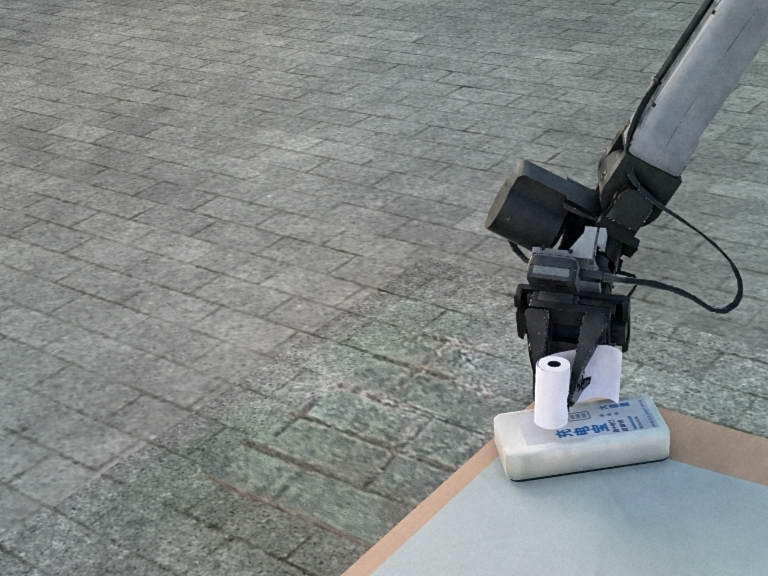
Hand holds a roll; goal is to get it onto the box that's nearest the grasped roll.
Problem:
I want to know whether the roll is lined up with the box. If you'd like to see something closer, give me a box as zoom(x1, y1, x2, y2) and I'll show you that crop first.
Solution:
zoom(310, 196, 690, 576)
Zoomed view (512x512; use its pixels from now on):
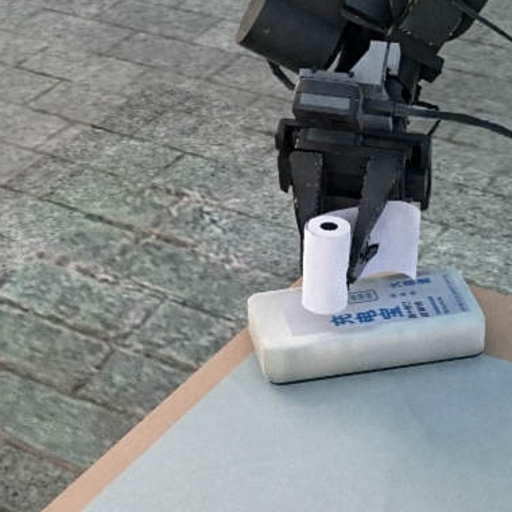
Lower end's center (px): (355, 290)
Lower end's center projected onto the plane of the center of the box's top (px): (355, 307)
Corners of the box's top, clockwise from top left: (246, 293), (455, 264), (486, 318), (266, 349)
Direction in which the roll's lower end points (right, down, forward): [0.03, 0.90, 0.44]

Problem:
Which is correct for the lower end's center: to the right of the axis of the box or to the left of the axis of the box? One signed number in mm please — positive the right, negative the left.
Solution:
-5

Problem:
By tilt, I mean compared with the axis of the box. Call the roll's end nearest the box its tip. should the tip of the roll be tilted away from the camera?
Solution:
yes
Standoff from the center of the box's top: 14 mm

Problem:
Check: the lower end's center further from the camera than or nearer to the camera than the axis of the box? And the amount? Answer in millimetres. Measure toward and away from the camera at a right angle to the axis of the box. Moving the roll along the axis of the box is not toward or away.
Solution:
Nearer, 2 mm
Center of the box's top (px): (363, 305)

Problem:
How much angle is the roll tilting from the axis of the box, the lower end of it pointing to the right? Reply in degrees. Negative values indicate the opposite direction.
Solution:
-3

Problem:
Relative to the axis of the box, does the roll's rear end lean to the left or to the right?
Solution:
Right
